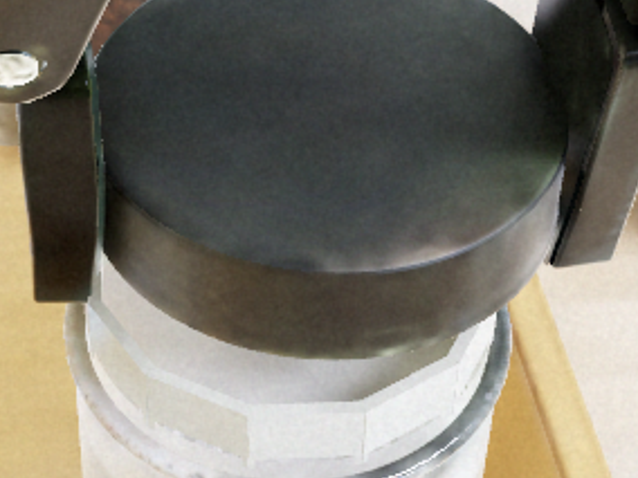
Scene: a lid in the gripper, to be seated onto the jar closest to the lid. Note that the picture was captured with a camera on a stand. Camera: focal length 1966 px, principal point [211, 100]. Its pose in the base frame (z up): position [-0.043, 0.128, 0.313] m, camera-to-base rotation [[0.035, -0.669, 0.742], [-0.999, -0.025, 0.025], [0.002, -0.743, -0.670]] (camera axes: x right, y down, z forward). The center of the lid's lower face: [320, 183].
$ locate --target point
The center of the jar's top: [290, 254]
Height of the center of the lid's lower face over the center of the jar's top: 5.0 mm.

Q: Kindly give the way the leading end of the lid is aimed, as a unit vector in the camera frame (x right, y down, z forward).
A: [0.00, 0.75, 0.66]
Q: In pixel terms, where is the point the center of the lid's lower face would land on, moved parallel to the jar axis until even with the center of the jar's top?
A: [318, 216]
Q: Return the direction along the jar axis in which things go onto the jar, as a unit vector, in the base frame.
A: [0.00, 0.00, -1.00]
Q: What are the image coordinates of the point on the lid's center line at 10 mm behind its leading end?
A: [323, 112]
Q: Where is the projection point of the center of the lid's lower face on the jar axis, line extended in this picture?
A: [291, 221]
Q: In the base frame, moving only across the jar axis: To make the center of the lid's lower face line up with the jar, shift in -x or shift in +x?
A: -x
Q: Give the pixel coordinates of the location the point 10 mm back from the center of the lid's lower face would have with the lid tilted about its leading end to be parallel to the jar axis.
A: [324, 113]
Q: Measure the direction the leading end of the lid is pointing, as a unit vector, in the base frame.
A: [-0.02, 0.00, -1.00]
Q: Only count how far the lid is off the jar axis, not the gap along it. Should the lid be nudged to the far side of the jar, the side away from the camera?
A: No
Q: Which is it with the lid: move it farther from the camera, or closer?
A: Move it closer to the camera, 5.9 mm.
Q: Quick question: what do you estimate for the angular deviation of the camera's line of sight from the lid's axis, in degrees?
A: 47°
